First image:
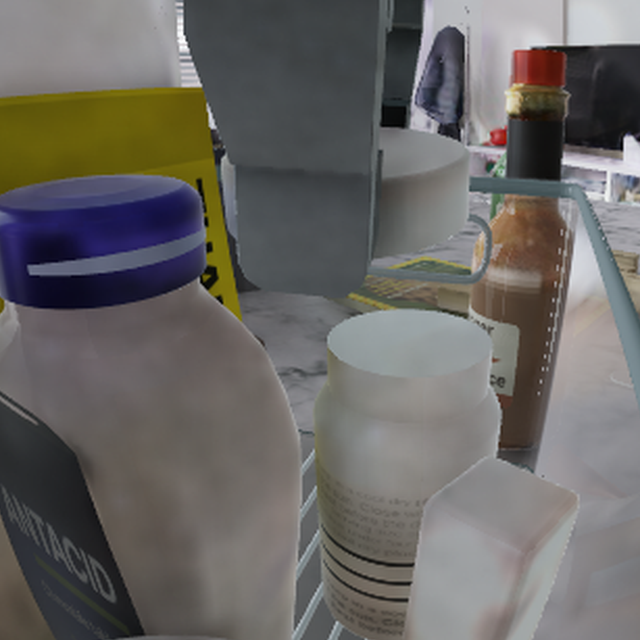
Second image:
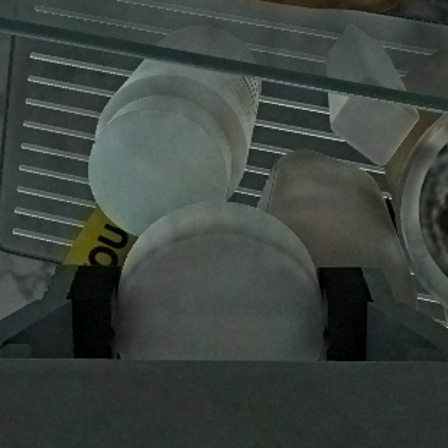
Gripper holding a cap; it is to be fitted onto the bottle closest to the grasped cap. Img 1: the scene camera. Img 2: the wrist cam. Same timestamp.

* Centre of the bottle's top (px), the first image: (410, 338)
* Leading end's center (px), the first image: (347, 213)
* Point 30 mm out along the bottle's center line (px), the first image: (413, 219)
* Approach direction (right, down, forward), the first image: [-0.01, 0.98, 0.20]
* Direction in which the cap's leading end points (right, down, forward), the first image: [0.02, 0.94, 0.33]
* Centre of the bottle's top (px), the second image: (156, 176)
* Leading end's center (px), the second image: (218, 292)
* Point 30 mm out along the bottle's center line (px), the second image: (130, 228)
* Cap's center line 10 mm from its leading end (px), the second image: (219, 319)
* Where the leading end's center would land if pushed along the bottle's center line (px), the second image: (234, 218)
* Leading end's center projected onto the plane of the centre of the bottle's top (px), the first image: (347, 377)
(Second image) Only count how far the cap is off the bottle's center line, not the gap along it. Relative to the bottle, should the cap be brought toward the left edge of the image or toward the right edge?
It should be brought toward the left edge.
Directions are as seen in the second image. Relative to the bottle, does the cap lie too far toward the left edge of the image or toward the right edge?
It lies too far toward the right edge.
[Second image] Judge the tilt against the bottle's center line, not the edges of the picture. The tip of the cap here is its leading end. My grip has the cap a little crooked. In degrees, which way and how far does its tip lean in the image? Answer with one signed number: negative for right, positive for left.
7°
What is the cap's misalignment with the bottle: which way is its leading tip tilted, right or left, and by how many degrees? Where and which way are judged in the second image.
Left, 7 degrees
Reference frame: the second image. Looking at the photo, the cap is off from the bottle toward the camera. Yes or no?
No
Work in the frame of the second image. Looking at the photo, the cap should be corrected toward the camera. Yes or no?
Yes
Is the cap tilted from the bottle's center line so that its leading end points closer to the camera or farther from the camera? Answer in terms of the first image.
Farther
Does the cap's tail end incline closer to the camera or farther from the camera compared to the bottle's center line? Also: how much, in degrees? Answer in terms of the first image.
7 deg closer
